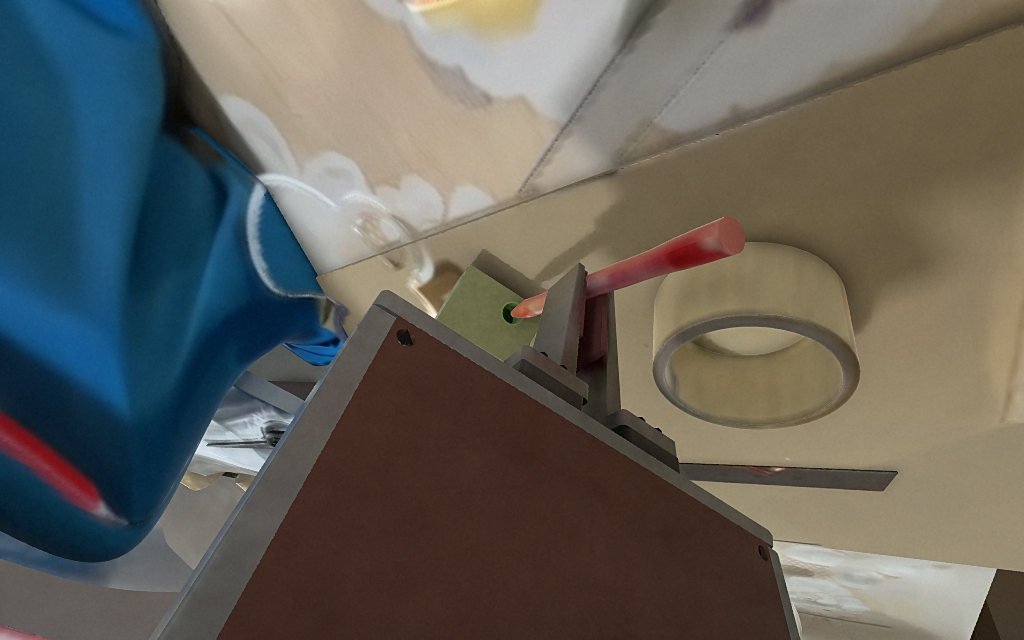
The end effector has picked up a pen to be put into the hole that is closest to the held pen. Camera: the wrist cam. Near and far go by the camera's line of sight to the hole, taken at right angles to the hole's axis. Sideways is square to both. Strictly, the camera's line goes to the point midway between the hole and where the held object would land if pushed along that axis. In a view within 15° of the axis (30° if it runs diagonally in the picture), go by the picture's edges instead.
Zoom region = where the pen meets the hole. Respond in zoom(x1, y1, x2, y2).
zoom(460, 270, 560, 370)
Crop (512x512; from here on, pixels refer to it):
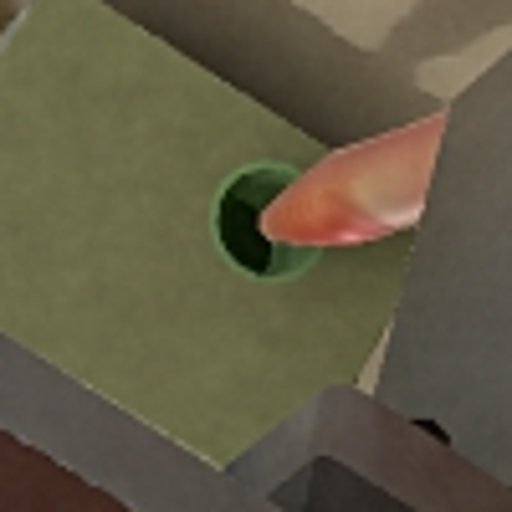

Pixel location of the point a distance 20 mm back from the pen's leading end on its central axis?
(355, 194)

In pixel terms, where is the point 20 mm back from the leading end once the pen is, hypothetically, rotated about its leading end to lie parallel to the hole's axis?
(330, 197)

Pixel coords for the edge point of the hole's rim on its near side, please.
(222, 245)

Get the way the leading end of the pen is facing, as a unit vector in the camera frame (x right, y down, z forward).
[-0.44, 0.15, 0.89]

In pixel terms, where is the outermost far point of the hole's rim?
(315, 199)

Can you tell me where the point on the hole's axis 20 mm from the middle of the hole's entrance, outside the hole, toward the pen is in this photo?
(322, 195)

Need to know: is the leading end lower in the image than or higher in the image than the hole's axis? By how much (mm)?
Lower, 0.5 mm

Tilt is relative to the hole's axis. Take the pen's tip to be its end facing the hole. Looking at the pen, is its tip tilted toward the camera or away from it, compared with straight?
toward

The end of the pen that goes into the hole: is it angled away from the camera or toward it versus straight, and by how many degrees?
Toward the camera, 8°

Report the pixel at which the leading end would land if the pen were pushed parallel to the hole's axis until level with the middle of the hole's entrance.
(264, 229)

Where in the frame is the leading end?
(275, 223)

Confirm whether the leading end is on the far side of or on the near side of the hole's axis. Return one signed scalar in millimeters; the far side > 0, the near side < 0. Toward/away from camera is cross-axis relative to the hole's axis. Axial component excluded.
-0.9

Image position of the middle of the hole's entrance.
(269, 222)

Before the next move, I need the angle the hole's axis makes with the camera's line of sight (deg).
19°
